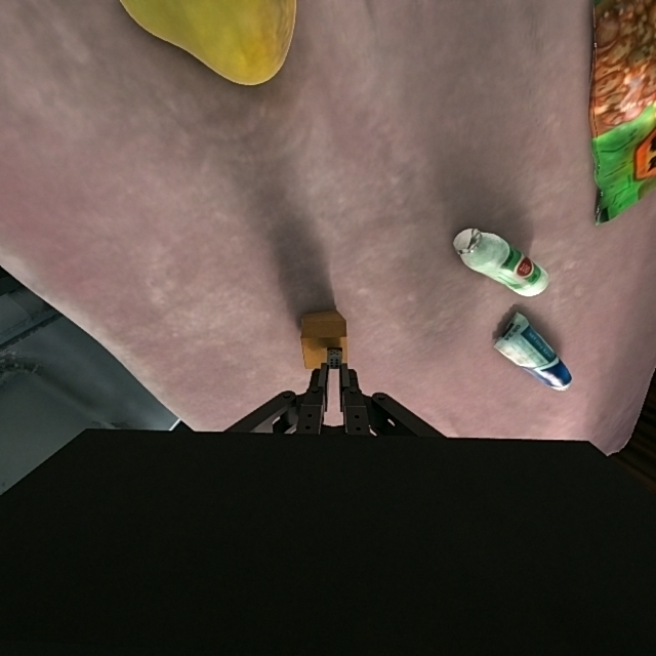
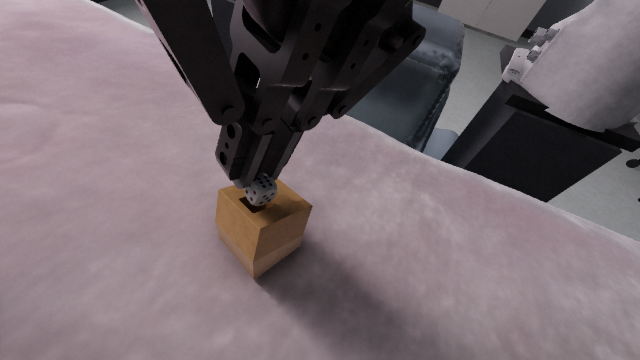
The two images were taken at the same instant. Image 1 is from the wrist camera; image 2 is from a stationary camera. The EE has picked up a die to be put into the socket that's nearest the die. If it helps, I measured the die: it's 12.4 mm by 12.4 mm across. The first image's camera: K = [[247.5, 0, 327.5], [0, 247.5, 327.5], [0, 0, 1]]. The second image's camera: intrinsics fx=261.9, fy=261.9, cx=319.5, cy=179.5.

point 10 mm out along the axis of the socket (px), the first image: (334, 361)
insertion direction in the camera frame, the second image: [-0.27, 0.83, 0.49]
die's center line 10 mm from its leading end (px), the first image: (334, 361)
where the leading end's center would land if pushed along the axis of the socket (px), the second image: (256, 202)
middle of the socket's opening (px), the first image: (334, 353)
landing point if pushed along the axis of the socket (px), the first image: (334, 353)
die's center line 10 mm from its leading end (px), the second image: (263, 184)
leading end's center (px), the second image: (257, 197)
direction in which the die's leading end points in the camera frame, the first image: [0.04, -0.35, 0.94]

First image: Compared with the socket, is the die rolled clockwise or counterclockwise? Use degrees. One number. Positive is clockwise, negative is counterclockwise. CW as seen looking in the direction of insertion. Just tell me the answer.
3
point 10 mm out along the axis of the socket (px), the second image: (259, 187)
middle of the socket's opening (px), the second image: (256, 202)

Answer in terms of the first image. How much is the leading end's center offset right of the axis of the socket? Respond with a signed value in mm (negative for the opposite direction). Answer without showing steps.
0

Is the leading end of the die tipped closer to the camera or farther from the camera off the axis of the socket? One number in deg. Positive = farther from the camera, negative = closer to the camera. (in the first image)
15

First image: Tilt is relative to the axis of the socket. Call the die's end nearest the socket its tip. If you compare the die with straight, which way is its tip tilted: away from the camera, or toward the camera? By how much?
Away from the camera, 15 degrees
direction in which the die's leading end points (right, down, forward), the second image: [-0.45, 0.66, 0.60]
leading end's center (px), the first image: (334, 355)

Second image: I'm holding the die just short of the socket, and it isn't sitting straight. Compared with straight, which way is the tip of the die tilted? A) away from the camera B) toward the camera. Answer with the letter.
A

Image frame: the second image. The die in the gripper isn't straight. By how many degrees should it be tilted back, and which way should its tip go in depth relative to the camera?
11°, tip toward the camera
